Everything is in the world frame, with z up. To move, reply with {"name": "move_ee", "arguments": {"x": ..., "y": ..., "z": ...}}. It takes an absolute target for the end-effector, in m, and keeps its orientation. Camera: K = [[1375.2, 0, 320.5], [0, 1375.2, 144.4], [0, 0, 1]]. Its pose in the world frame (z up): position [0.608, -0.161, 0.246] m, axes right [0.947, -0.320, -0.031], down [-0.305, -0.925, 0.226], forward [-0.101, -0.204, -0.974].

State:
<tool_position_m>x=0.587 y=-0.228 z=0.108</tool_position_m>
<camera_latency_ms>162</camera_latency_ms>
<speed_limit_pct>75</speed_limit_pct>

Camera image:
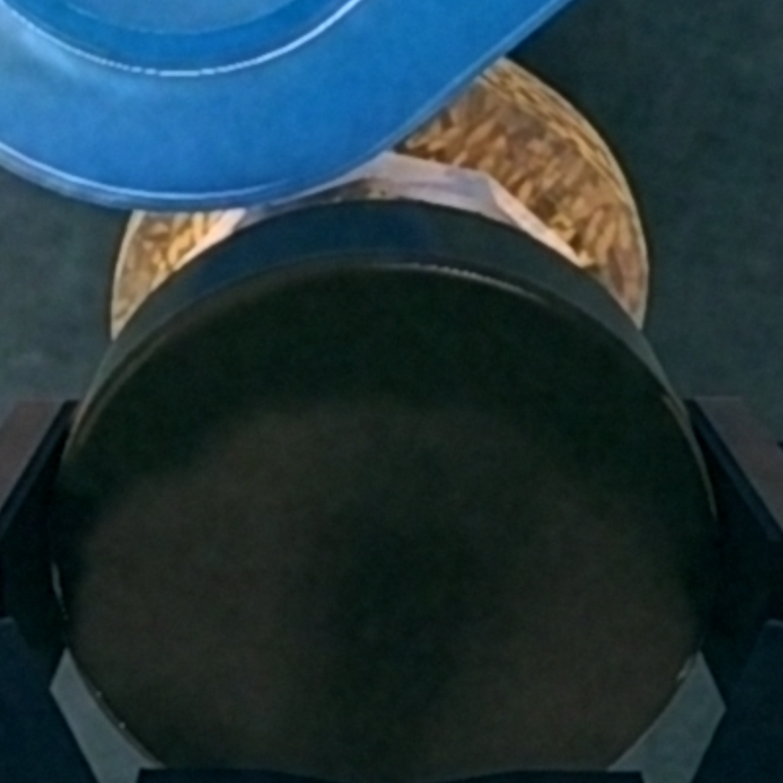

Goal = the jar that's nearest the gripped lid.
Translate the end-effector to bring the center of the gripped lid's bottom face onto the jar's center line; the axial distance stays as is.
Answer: {"name": "move_ee", "arguments": {"x": 0.587, "y": -0.228, "z": 0.108}}
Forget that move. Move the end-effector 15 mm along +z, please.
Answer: {"name": "move_ee", "arguments": {"x": 0.587, "y": -0.228, "z": 0.123}}
